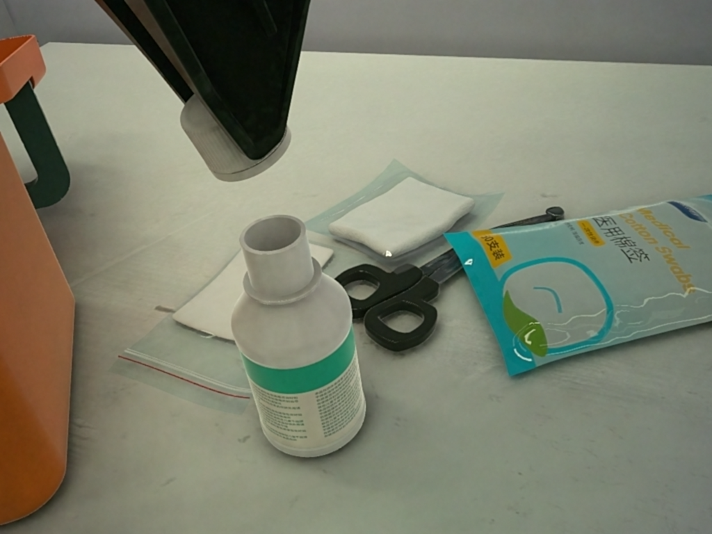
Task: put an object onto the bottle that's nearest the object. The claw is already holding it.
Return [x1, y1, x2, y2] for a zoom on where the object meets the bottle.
[130, 80, 360, 310]
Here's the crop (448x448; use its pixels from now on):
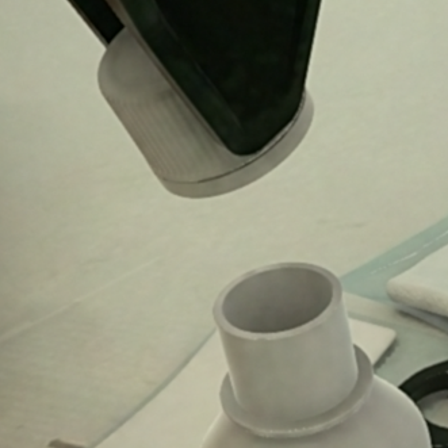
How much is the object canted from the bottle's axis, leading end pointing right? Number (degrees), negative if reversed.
+16.1
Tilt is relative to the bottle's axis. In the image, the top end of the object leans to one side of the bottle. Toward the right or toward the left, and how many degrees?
Toward the left, 16.1°
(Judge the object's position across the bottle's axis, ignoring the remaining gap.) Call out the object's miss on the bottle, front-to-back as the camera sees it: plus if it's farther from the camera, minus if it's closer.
+2.9 mm
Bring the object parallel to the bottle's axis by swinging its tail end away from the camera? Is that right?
Yes
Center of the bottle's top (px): (277, 298)
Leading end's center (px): (235, 137)
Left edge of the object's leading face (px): (157, 174)
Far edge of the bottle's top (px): (269, 263)
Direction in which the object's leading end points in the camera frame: [0.35, 0.62, 0.70]
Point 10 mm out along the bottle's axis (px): (266, 250)
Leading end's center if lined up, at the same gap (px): (242, 144)
